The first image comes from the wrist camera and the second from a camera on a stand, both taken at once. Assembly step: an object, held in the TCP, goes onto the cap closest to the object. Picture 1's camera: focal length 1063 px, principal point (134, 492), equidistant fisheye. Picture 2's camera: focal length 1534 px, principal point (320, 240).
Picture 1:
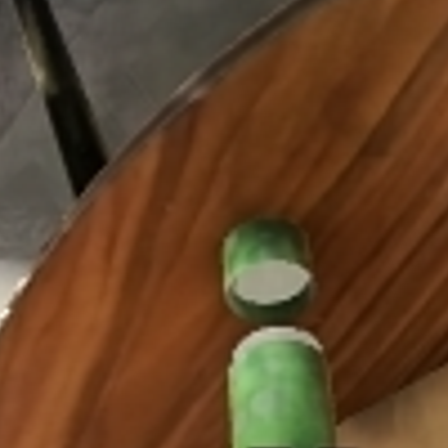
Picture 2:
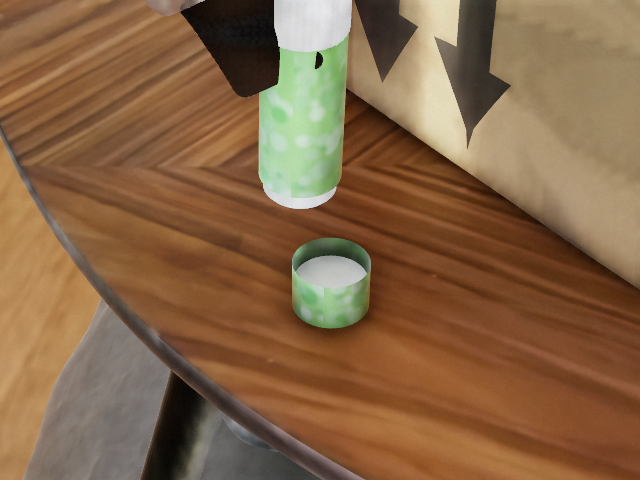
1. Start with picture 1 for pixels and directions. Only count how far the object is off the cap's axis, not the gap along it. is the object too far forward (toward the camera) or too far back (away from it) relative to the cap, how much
too far forward, 7.5 mm
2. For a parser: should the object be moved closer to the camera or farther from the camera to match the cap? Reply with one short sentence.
It should be moved farther from the camera.
